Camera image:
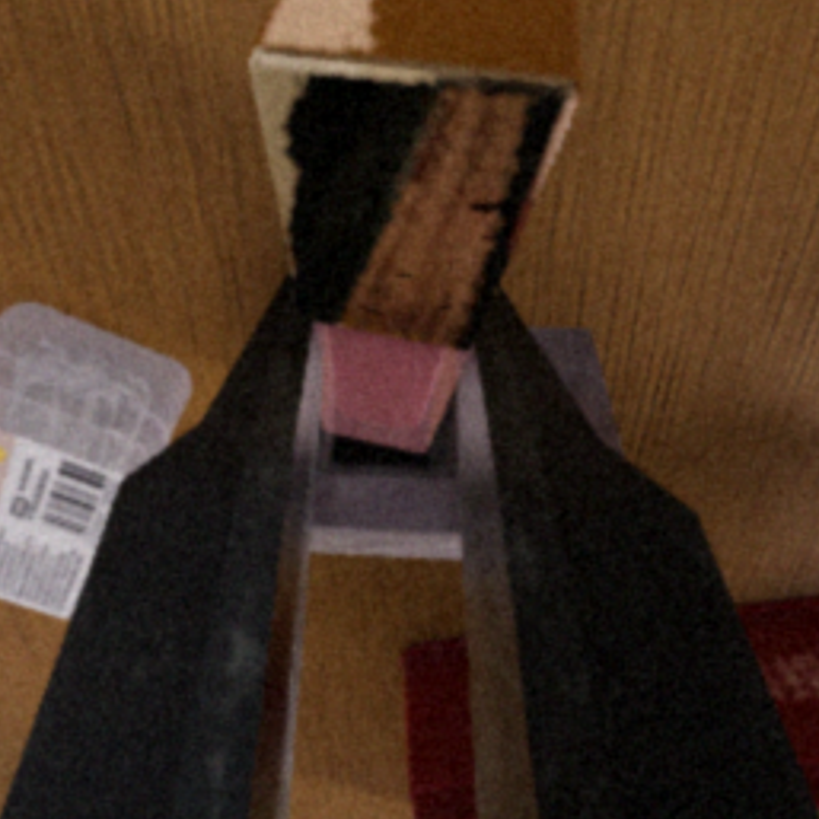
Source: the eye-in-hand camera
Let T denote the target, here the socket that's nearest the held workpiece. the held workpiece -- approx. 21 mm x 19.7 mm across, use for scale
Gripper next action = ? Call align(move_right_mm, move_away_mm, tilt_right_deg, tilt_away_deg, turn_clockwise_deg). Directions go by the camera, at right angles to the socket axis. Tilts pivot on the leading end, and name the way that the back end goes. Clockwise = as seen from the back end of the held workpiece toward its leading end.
align(0.4, 0.0, 0, 1, -10)
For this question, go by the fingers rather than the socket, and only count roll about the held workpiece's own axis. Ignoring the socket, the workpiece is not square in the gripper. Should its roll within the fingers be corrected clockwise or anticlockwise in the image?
Anticlockwise
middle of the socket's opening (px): [384, 401]
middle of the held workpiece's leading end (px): [383, 390]
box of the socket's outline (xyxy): [322, 344, 447, 468]
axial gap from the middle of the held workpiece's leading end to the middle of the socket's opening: 6.5 mm
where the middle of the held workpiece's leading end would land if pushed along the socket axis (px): [382, 401]
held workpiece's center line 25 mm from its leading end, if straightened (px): [388, 331]
